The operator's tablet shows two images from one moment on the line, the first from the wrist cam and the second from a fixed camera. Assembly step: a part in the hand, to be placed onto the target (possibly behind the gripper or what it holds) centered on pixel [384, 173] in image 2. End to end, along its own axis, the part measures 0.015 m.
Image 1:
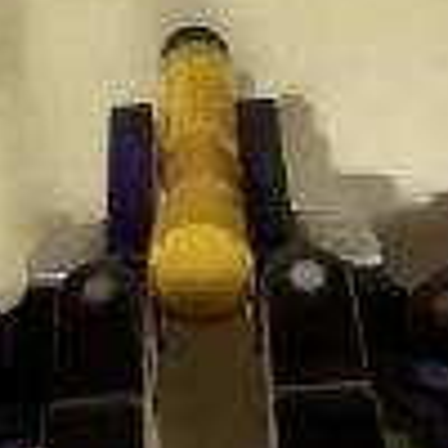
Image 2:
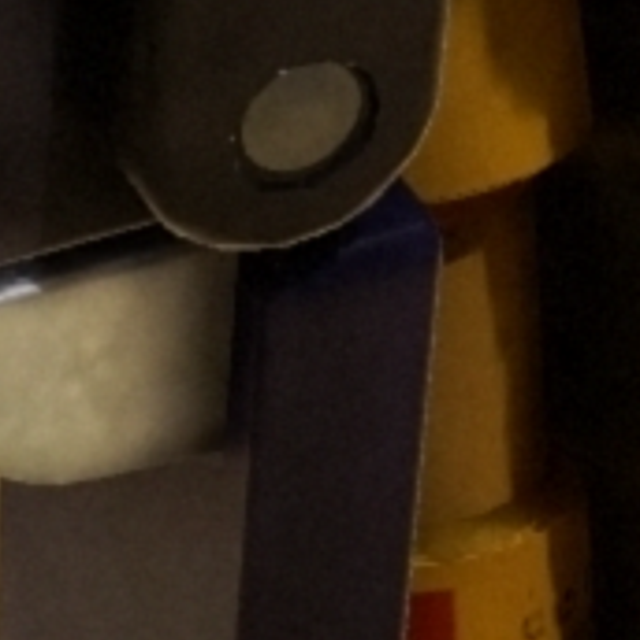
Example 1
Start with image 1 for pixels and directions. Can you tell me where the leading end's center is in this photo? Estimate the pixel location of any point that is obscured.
x=199, y=235
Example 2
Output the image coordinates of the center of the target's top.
x=203, y=209
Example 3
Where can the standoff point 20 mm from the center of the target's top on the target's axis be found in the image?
x=208, y=282
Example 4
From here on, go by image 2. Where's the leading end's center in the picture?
x=396, y=152
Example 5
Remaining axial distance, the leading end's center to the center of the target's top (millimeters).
2.4 mm
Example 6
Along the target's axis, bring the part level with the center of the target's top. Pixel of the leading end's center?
x=399, y=207
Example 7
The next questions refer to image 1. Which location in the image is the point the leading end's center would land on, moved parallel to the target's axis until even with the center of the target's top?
x=199, y=228
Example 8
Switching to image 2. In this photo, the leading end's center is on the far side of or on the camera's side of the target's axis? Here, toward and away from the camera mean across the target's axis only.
camera's side
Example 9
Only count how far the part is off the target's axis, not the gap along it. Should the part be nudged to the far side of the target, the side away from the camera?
Yes
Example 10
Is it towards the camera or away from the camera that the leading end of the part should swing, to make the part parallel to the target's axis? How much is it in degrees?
8° away
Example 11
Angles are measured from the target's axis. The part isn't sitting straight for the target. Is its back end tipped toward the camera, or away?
Away
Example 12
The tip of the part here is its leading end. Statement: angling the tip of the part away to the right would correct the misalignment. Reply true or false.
false
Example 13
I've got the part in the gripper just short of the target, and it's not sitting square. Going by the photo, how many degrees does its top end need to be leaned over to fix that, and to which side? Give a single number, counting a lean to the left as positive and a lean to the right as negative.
-4°
